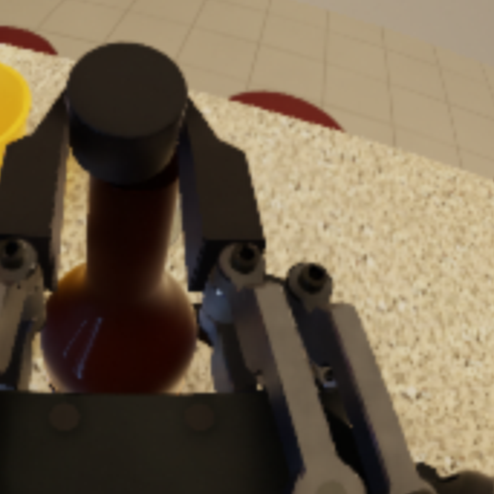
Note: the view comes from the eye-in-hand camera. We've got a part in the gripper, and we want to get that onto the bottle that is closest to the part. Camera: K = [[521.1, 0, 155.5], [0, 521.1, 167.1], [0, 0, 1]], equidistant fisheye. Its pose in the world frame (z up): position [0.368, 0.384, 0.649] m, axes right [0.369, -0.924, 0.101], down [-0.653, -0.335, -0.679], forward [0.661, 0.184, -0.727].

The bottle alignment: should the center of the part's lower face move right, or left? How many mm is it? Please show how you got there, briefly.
Lower end at (122, 136), bottle at (137, 155)
Gap along the axis ≈ 5.5 mm
Pushed straight on, it lands at (121, 149)
Its miss has a component of 16.3 px left
Scale that way ≈ 3.41 px/mm
Offset = 16.3 / 3.41 = 4.8 mm
Answer: 4.8 mm right
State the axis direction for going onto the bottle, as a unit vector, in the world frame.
[0.00, 0.00, -1.00]
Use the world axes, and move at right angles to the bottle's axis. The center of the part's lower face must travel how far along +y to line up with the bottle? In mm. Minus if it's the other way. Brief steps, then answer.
Move right ≈ 4.8 mm, along [0.34, -0.94, 0.00]
Move to the far side ≈ -1.8 mm, along [0.94, 0.34, 0.00]
y: 4.8 × -0.94 + -1.8 × 0.34 = -5.1 mm
Answer: -5.1
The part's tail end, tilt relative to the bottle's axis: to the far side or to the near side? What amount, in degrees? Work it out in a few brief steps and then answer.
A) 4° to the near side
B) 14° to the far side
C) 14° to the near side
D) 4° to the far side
Lower end at (122, 136)
20 mm back along its center line: (126, 94)
If it were straight, that would be at (126, 81)
The difference has a component of 11.7 px to the near side
At about 2.39 px/mm, that's 11.7 / 2.39 = 4.9 mm
Its tail end leans asin(4.9 / 20) = 14° that way, so its lower end points to the far side
Answer: C
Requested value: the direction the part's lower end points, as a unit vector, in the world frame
[0.22, 0.10, -0.97]
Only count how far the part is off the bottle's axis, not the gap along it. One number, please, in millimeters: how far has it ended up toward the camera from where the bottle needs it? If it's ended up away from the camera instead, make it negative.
-1.8 mm
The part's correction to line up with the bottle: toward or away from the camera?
Toward
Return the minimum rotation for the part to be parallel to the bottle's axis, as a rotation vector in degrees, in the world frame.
[-6, 13, 0]
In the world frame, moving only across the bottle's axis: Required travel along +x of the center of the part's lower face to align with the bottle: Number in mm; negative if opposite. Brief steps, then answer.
Move right ≈ 4.8 mm, along [0.34, -0.94, 0.00]
Move to the far side ≈ -1.8 mm, along [0.94, 0.34, 0.00]
x: 4.8 × 0.34 + -1.8 × 0.94 = -0.1 mm
Answer: -0.1
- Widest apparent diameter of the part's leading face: 107 px
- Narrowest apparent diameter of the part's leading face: 90 px
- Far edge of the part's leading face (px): (127, 93)
